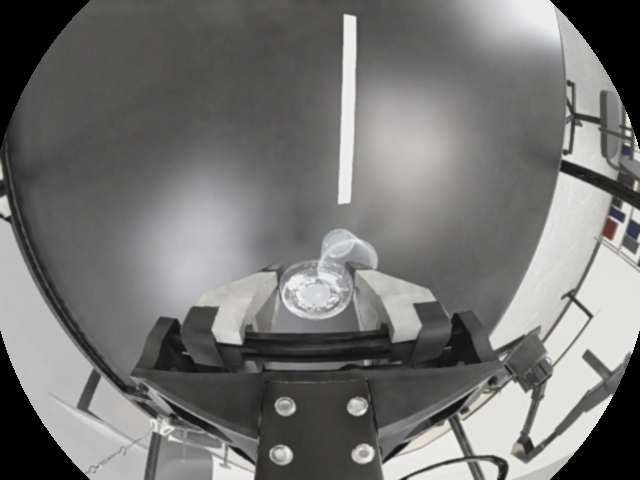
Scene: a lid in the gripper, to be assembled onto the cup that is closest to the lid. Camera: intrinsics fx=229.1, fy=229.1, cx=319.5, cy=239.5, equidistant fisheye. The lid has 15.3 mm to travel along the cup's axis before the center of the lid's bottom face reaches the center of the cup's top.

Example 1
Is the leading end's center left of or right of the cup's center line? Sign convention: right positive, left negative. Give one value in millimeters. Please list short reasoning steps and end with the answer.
Leading end at (316, 289), cup at (348, 267)
Gap along the axis ≈ 15.3 mm
Pushed straight on, it lands at (313, 275)
Its miss has a component of 35.9 px left
Scale that way ≈ 1.44 px/mm
Offset = 35.9 / 1.44 = 24.9 mm
=> -24.9
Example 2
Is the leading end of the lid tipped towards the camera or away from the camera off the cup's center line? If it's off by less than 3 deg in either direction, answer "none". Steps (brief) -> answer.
Leading end at (316, 289)
10 mm back along its center line: (316, 300)
If it were straight, that would be at (318, 299)
The difference has a component of 0.2 px away from the camera
At about 1.21 px/mm, that's 0.2 / 1.21 = 0.2 mm
Its tail end leans asin(0.2 / 10) = 1° that way, so its leading end points towards the camera
=> none
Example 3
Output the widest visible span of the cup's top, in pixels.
62 px
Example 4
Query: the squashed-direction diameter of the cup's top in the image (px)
49 px
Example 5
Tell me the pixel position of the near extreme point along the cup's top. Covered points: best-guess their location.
(341, 241)
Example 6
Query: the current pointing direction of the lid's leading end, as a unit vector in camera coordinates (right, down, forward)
[-0.02, -0.51, 0.86]
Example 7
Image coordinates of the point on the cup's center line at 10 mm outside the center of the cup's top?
(352, 275)
